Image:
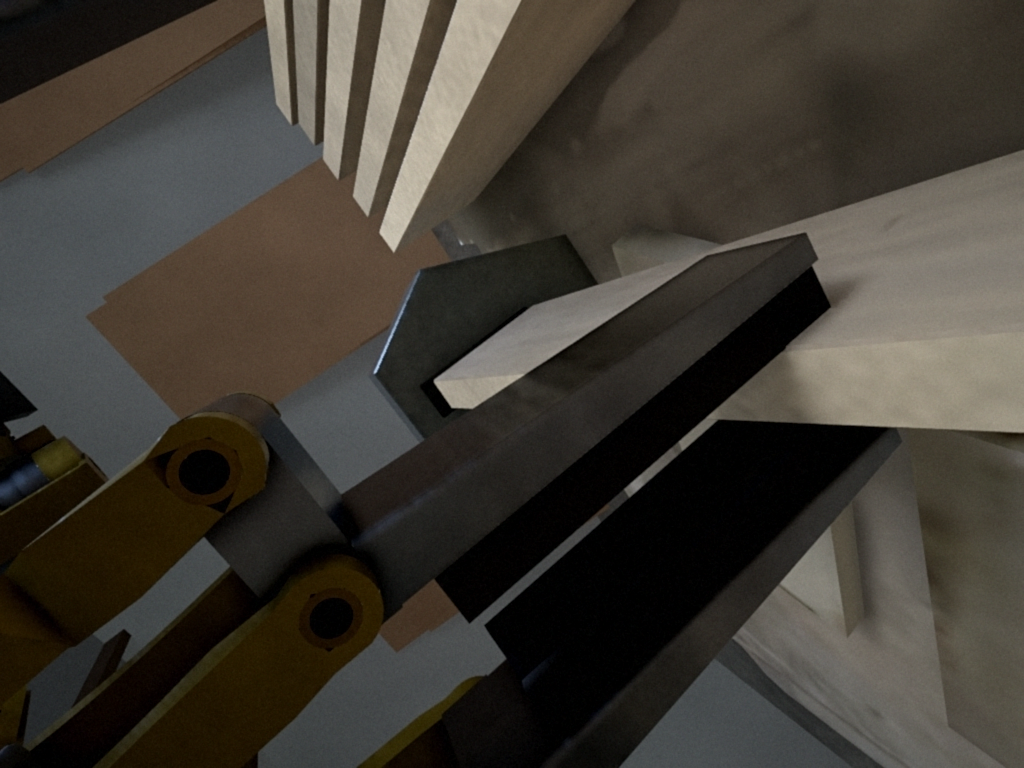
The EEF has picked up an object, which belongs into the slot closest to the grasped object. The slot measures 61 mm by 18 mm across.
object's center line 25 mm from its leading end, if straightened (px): (512, 350)
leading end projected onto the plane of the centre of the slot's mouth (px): (485, 356)
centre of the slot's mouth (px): (485, 360)
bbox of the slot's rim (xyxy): [418, 305, 547, 418]
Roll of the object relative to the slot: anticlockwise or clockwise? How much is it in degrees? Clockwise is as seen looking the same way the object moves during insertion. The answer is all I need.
1.1 deg clockwise
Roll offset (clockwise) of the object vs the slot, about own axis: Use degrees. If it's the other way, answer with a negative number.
1.1
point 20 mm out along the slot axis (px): (498, 358)
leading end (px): (494, 354)
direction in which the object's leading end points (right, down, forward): [-0.44, 0.02, 0.90]
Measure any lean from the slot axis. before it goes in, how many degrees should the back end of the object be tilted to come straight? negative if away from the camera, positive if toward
+8.5°
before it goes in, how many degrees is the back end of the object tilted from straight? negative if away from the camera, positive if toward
-8.5°
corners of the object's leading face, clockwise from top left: (432, 380), (533, 305), (549, 331), (452, 408)
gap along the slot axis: 14.4 mm
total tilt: 8.6 deg
